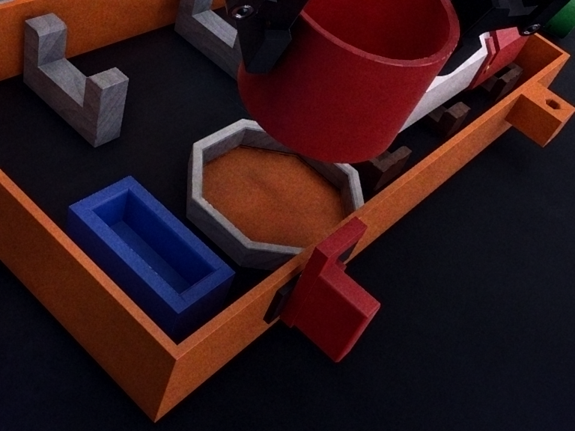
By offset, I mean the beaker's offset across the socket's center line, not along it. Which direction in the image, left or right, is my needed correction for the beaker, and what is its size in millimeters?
Left, 1 mm
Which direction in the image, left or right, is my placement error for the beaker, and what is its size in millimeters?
Right, 1 mm
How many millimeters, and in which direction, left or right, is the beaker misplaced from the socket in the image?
1 mm, right
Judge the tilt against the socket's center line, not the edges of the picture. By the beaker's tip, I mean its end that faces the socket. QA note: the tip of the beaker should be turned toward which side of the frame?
Right
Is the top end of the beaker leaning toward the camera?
Yes
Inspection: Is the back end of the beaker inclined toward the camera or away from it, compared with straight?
The back end is inclined 6° toward the camera.
